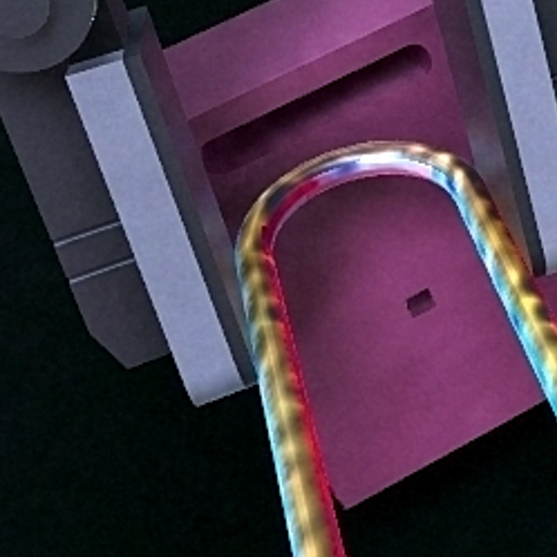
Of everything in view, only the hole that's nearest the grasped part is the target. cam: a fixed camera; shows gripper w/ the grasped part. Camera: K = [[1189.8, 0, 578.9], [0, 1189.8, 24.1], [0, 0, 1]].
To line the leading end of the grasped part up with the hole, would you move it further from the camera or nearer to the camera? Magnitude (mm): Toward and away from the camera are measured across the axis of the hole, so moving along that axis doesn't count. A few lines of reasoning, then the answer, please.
Leading end at [336, 156], hole at [318, 109]
Gap along the axis ≈ 3.5 mm
Pushed straight in, it lands at [330, 142]
Its miss has a component of 36.2 px further from the camera
Scale that way ≈ 6.63 px/mm
Offset = 36.2 / 6.63 = 5.5 mm
Answer: 5.5 mm nearer
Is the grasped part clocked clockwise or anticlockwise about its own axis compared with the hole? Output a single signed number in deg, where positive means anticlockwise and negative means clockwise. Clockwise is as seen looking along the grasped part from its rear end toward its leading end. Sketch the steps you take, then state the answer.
Across its leading end, its midline runs from [286, 173] to [385, 141]
Matched to the hole, that would run from [289, 179] to [382, 134]
So it's rolled about 10° clockwise
Answer: -10
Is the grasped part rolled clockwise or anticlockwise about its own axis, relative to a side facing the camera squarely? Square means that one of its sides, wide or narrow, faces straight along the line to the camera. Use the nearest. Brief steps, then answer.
Across its leading end, its midline runs from [286, 173] to [385, 141]
Square to the camera, that would run from [288, 176] to [383, 137]
So it's rolled about 6° clockwise
Answer: Clockwise
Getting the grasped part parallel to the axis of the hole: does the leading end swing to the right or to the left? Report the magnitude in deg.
0°
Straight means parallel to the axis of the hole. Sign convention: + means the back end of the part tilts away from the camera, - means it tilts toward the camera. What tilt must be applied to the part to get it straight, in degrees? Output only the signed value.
-2
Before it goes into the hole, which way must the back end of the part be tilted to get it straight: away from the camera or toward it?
The back end must be tilted 2° toward the camera.
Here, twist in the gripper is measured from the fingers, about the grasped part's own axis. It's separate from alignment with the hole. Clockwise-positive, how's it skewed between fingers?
+2°
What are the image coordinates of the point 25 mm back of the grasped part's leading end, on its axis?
[388, 282]
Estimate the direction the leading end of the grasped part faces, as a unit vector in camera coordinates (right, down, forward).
[-0.39, -0.46, 0.80]
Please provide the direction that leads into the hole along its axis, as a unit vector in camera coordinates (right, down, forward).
[-0.38, -0.43, 0.82]
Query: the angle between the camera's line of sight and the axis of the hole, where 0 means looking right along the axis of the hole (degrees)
32
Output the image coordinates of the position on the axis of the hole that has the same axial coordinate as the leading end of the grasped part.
[323, 122]
